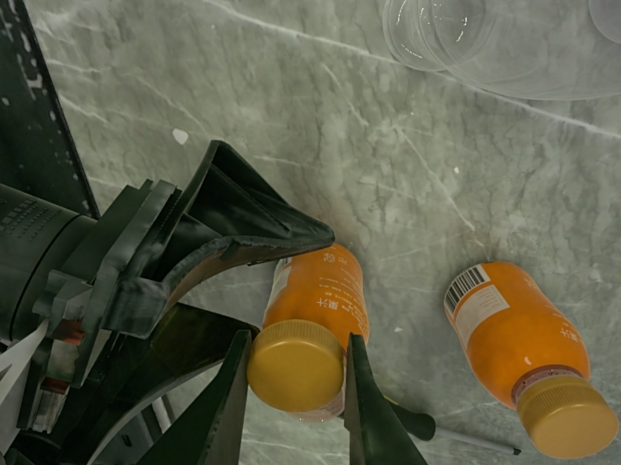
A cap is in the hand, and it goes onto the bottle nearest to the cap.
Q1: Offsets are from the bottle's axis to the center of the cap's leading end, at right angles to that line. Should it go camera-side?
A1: No.
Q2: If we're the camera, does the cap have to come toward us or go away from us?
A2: away from us
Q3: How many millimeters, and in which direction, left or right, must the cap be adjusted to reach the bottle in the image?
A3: 8 mm, right
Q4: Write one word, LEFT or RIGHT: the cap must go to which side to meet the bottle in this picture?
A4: RIGHT
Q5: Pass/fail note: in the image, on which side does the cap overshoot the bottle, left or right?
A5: Left
